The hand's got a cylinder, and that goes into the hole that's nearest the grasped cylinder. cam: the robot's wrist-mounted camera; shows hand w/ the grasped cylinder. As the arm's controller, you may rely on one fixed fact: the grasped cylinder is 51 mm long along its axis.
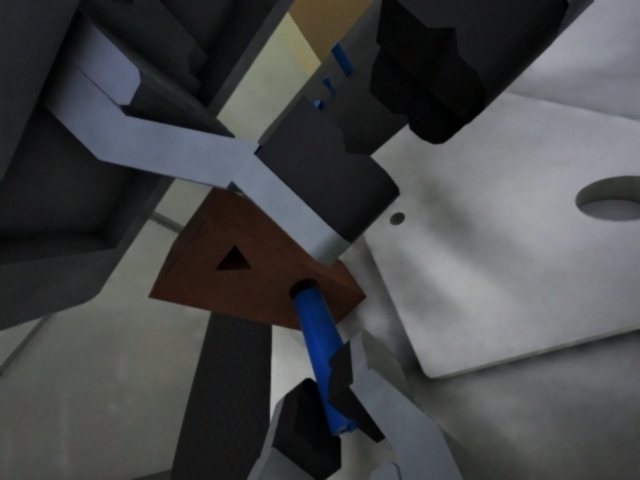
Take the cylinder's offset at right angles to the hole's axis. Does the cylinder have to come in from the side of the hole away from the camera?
Yes
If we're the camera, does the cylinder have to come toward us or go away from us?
toward us
